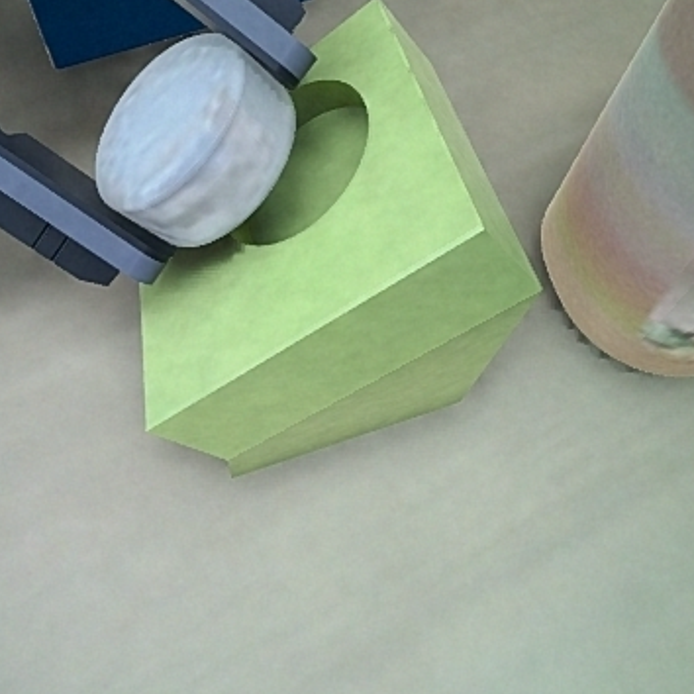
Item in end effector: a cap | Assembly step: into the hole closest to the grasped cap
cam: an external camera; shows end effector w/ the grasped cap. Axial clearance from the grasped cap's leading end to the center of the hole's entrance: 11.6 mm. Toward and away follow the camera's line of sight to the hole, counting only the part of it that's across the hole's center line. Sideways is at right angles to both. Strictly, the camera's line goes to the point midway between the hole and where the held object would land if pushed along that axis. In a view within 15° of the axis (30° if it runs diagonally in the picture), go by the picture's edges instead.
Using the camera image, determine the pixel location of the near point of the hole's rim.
(339,197)
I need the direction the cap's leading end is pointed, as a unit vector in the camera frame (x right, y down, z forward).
[0.59, 0.42, 0.69]
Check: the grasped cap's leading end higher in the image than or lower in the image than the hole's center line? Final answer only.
Lower
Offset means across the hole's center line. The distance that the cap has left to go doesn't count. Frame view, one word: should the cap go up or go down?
up
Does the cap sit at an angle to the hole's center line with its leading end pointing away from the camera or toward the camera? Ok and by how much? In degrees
Away, 0.5 degrees
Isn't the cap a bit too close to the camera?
No
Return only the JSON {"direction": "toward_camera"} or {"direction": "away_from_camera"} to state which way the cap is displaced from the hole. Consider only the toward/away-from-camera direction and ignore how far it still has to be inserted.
{"direction": "away_from_camera"}
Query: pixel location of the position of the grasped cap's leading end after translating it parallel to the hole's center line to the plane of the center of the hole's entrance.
(258,190)
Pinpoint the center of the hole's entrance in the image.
(288,160)
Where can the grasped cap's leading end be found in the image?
(221,162)
